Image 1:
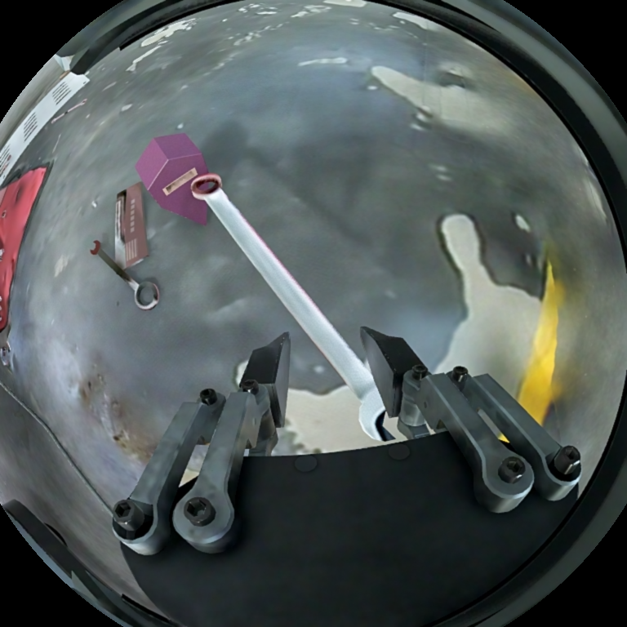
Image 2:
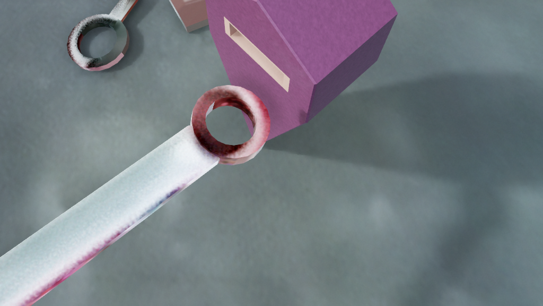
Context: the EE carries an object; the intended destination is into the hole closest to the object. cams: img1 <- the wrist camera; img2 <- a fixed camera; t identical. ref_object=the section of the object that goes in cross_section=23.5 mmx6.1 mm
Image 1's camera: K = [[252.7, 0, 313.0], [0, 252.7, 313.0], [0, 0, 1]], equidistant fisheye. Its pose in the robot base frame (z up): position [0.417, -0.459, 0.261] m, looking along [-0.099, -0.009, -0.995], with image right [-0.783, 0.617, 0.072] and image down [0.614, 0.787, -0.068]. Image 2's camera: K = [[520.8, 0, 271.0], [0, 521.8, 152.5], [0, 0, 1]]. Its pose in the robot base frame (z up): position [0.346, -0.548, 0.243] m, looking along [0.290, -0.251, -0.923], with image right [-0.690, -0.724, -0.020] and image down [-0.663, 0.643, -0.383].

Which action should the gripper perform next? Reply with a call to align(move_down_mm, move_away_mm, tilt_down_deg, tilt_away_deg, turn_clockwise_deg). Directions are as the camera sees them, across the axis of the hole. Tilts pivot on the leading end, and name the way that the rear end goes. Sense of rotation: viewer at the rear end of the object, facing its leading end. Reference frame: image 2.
align(-12.3, 7.1, 4, 8, -7)
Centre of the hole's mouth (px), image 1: [180, 181]
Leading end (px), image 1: [200, 178]
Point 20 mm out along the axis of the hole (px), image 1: [190, 196]
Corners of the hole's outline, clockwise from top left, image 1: [165, 188], [192, 169], [194, 175], [168, 193]
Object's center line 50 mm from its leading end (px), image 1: [229, 215]
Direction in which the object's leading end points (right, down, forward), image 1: [-0.62, -0.77, 0.17]
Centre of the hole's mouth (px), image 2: [256, 54]
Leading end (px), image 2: [258, 103]
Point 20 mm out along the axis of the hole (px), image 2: [209, 92]
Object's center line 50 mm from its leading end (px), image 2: [124, 203]
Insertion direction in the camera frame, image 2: [0.72, -0.64, 0.25]
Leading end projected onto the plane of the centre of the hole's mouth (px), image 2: [286, 79]
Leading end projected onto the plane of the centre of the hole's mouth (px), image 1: [194, 170]
